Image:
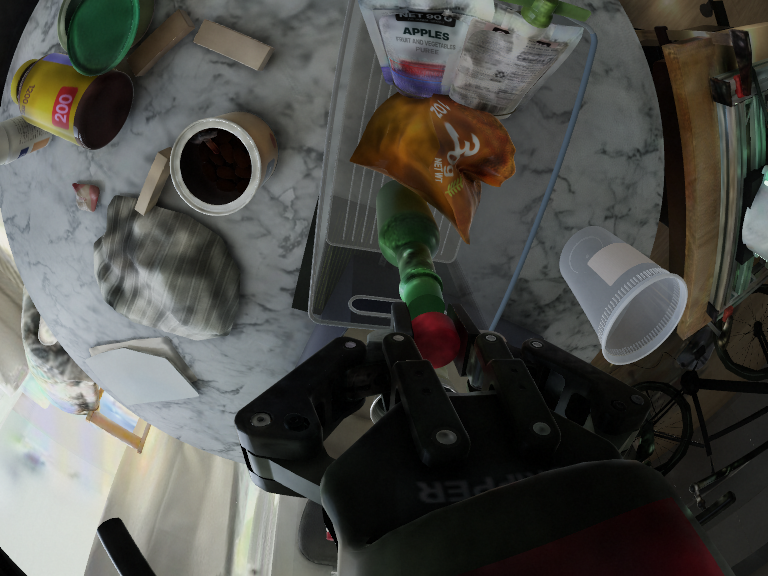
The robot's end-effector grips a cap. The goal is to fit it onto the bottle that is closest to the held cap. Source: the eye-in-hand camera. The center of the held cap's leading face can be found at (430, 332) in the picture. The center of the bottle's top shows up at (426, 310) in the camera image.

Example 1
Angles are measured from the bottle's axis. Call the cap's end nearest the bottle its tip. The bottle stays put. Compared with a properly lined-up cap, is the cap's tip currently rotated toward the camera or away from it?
The tip is rotated 6° away from the camera.
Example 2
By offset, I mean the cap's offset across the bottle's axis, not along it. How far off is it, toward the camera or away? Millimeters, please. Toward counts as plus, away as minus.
+4.7 mm
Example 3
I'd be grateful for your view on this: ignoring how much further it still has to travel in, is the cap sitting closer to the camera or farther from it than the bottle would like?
closer
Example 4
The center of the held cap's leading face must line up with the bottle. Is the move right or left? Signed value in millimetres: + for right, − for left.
0.4
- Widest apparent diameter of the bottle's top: 39 px
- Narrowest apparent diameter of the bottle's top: 30 px
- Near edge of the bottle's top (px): (422, 294)
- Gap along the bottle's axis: 23.0 mm
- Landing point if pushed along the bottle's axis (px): (423, 303)
